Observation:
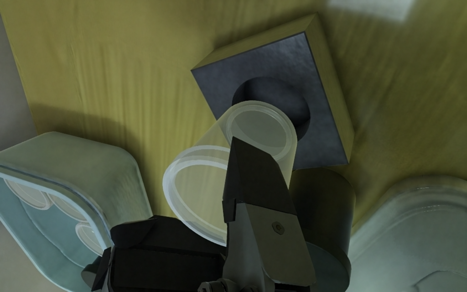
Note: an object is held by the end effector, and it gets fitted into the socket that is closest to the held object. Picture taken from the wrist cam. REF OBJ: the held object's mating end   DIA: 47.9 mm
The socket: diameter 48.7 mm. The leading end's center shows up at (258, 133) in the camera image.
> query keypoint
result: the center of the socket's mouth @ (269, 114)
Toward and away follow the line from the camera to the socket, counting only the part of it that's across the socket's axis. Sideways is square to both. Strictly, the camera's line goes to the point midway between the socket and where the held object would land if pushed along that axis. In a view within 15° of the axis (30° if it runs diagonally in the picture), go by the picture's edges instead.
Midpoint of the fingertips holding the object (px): (208, 182)
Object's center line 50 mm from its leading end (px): (226, 196)
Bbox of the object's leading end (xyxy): [223, 99, 297, 163]
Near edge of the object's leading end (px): (275, 105)
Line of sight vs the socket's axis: 36°
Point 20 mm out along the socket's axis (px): (258, 132)
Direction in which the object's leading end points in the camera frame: [0.35, -0.60, 0.72]
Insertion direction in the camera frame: [0.38, -0.58, 0.72]
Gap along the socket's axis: 17.6 mm
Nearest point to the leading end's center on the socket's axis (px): (260, 130)
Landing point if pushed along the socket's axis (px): (268, 117)
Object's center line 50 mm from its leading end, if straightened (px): (223, 194)
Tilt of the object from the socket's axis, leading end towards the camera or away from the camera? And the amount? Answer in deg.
0°
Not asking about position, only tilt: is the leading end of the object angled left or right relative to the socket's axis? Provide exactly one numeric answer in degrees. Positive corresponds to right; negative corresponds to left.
-2
